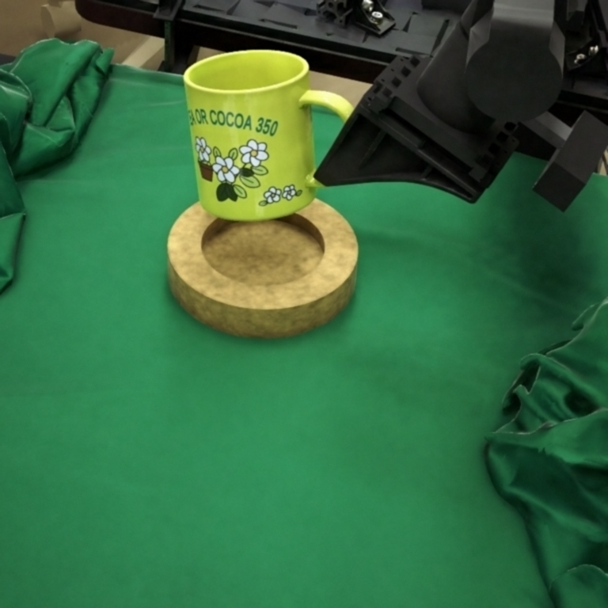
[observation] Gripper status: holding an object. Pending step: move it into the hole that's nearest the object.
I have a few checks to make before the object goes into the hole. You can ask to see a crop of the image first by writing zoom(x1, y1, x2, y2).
zoom(100, 20, 420, 340)
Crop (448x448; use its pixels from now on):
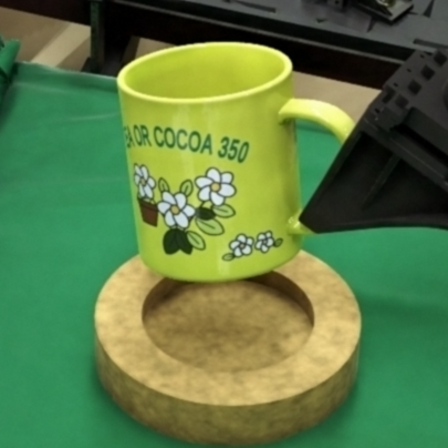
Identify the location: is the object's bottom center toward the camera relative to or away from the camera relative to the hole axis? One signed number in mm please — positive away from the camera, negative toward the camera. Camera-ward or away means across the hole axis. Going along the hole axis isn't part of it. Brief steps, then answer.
Bottom at (222, 249), hole at (228, 315)
Gap along the axis ≈ 42.2 mm
Pushed straight in, it lands at (219, 313)
Its miss has a component of 1.3 px away from the camera
Scale that way ≈ 1.24 px/mm
Offset = 1.3 / 1.24 = 1.0 mm
=> 1.0
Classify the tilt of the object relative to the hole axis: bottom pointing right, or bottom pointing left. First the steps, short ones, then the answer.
Bottom at (222, 249)
50 mm back along its center line: (213, 157)
If it were straight, that would be at (224, 170)
The difference has a component of 11.9 px left
At about 2.02 px/mm, that's 11.9 / 2.02 = 5.9 mm
Its tail end leans asin(5.9 / 50) = 7° that way, so its bottom points right
=> right
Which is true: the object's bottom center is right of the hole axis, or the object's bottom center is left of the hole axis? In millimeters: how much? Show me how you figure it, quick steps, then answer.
Bottom at (222, 249), hole at (228, 315)
Gap along the axis ≈ 42.2 mm
Pushed straight in, it lands at (219, 313)
Its miss has a component of 8.3 px left
Scale that way ≈ 1.92 px/mm
Offset = 8.3 / 1.92 = 4.3 mm
=> left, 4.3 mm
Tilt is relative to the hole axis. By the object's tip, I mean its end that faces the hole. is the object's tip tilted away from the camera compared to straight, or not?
no
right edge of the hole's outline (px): (314, 318)
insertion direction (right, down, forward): [-0.04, 0.74, 0.67]
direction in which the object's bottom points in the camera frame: [0.08, 0.89, 0.46]
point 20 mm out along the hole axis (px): (229, 285)
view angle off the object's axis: 67 degrees
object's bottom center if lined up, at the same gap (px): (230, 251)
